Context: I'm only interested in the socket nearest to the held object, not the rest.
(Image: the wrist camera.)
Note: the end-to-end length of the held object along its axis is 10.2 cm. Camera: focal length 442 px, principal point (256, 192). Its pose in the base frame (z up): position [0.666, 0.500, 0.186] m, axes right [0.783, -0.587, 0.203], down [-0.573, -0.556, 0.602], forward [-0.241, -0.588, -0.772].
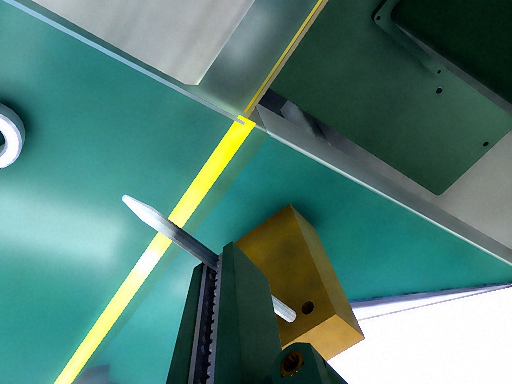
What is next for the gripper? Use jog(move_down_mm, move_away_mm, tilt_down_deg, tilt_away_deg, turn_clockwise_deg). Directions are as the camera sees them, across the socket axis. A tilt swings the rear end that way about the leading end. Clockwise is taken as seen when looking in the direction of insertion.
jog(-7.6, -3.6, 0, 1, 0)
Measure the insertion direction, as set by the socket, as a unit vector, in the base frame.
[0.00, -1.00, 0.00]
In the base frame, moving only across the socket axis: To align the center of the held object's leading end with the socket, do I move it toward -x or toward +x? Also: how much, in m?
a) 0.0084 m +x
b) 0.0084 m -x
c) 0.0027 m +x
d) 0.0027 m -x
a
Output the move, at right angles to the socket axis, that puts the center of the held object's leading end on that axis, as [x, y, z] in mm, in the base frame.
[8.4, 0.0, -0.5]
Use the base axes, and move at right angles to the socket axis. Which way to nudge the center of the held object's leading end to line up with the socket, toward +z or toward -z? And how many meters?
-z, 0.0005 m
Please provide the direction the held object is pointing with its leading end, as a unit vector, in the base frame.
[-0.01, -1.00, -0.02]
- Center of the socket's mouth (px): (307, 307)
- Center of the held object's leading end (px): (292, 317)
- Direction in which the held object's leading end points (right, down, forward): [0.58, 0.55, 0.61]
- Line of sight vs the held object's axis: 39 degrees
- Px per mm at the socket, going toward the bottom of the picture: 2.2
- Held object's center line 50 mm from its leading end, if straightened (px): (223, 267)
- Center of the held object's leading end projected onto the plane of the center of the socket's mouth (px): (293, 317)
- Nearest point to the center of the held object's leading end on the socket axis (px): (306, 307)
